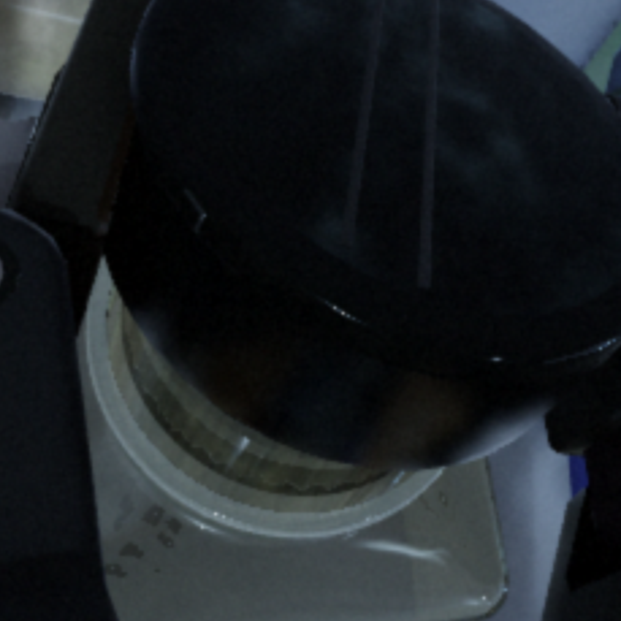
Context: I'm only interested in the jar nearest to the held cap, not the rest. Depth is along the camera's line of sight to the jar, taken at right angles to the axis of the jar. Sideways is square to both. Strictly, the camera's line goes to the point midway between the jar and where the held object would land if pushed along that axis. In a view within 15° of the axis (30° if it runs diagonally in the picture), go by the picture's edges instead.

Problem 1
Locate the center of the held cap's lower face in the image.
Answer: (352, 229)

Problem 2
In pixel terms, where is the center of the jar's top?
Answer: (328, 265)

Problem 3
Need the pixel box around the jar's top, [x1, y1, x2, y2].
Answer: [128, 115, 505, 463]

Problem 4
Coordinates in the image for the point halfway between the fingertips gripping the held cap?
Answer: (378, 64)

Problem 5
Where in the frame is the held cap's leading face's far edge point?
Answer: (420, 106)

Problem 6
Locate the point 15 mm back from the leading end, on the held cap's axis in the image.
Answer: (409, 136)

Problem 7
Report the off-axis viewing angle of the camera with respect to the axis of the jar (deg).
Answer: 34.4°

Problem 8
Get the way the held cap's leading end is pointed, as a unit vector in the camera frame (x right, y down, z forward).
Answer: [-0.39, 0.68, 0.63]

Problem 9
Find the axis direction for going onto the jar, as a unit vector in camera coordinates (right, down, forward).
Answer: [-0.32, 0.60, 0.73]

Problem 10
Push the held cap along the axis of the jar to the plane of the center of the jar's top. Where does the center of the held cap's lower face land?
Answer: (318, 288)

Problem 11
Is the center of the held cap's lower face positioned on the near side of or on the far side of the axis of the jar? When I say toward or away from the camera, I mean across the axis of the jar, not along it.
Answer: Near side

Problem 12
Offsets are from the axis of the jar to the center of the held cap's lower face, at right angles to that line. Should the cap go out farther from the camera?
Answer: Yes

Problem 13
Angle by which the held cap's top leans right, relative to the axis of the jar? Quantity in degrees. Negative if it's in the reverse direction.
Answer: 1.4

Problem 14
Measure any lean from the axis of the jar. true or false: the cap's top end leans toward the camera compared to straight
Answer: false

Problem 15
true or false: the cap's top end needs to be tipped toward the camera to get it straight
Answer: true

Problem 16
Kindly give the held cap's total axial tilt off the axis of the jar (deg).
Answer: 8.5°
